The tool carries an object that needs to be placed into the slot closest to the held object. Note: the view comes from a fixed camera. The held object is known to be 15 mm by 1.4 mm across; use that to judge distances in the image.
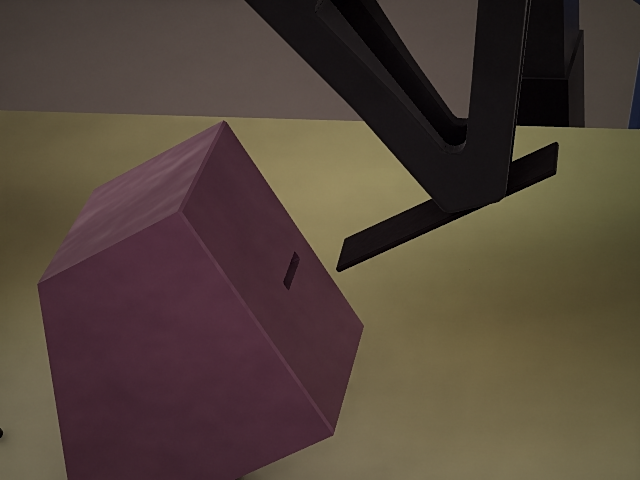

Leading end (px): (340, 255)
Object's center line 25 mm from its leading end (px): (431, 214)
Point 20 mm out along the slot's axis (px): (363, 235)
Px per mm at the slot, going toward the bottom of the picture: 4.2
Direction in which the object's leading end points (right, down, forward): [-0.85, 0.39, 0.36]
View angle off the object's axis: 69°
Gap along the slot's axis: 8.6 mm
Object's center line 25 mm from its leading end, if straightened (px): (430, 212)
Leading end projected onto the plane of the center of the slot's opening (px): (311, 270)
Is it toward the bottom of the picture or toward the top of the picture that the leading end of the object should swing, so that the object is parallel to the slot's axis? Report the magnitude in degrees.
1° down
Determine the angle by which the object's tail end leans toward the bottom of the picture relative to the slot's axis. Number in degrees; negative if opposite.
1
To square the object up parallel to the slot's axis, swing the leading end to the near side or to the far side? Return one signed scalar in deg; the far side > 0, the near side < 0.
0
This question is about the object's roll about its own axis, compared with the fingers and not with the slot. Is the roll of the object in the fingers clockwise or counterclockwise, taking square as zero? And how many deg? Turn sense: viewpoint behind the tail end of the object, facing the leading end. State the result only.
6° counterclockwise
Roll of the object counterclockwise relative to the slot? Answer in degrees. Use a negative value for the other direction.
2
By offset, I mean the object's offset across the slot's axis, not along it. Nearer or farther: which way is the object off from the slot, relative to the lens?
Farther
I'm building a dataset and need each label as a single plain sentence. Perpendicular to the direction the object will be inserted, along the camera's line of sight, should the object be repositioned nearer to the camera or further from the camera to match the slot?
It should be repositioned nearer to the camera.
